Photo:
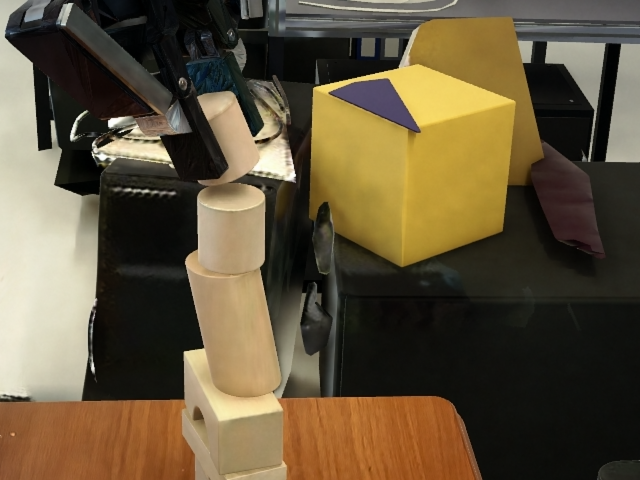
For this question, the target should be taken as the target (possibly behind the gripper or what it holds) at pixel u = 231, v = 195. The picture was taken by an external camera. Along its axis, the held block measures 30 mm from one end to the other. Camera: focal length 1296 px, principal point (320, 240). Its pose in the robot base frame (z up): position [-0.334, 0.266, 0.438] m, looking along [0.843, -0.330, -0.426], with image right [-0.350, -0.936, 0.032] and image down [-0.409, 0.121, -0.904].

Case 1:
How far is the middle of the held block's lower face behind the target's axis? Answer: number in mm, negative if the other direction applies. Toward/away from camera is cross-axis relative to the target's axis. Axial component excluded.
11.1

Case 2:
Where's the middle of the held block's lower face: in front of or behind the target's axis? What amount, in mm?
behind, 11.1 mm

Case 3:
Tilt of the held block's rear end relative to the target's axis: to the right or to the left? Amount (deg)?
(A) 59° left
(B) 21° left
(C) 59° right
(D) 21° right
B

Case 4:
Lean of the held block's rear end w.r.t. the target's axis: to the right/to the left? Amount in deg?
left, 21°

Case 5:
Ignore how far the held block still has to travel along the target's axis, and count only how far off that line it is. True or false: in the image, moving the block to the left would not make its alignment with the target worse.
False

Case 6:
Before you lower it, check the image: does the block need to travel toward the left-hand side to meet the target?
No

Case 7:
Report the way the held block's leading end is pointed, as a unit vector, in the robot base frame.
[-0.04, -0.37, -0.93]

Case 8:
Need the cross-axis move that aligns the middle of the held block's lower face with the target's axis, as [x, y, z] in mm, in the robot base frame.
[-10.9, 2.0, 0.0]

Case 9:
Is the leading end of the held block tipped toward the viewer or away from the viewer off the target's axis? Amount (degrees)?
away, 4°

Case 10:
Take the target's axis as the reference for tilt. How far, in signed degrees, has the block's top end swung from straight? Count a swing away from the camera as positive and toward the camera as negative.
-4°
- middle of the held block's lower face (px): (228, 167)
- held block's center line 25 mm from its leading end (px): (206, 117)
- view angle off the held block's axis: 66°
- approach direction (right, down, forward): [-0.03, 0.90, 0.43]
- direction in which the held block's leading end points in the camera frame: [0.33, 0.81, 0.48]
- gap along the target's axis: 8.0 mm
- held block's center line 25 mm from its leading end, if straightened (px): (228, 112)
